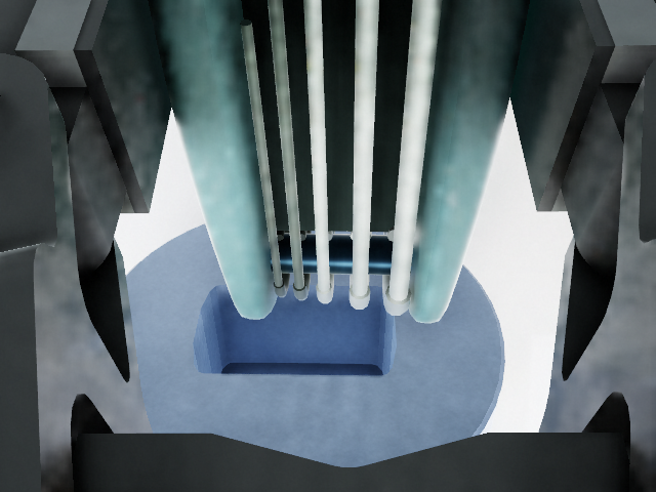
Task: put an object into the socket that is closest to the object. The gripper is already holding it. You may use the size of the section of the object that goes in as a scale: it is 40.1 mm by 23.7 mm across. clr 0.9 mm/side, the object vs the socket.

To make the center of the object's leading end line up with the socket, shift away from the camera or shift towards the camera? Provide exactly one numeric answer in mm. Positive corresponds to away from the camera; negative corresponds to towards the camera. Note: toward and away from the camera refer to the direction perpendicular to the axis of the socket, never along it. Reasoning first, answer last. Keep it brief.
Leading end at (341, 296), socket at (295, 326)
Gap along the axis ≈ 19.1 mm
Pushed straight in, it lands at (340, 364)
Its miss has a component of 38.9 px towards the camera
Scale that way ≈ 3.7 px/mm
Offset = 38.9 / 3.7 = 10.5 mm
Final answer: 10.5
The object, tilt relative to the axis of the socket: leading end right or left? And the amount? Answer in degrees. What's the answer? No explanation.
right, 1 degree
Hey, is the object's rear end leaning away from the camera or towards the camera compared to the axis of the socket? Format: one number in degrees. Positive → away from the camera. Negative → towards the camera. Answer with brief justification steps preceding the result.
Leading end at (341, 296)
50 mm back along its center line: (340, 53)
If it were straight, that would be at (343, 30)
The difference has a component of 20.6 px towards the camera
At about 3.26 px/mm, that's 20.6 / 3.26 = 6.3 mm
Its rear end leans asin(6.3 / 50) = 7° that way, so its leading end points away from the camera
Final answer: -7
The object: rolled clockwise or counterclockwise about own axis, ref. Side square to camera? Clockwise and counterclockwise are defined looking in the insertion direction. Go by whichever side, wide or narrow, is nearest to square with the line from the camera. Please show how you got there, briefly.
Across its leading end, its midline runs from (246, 293) to (437, 298)
Square to the camera, that would run from (246, 296) to (436, 295)
So it's rolled about 2° clockwise
Final answer: clockwise
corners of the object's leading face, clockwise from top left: (250, 270), (435, 274), (439, 323), (243, 318)
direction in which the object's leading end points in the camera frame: [0.02, 0.67, 0.74]
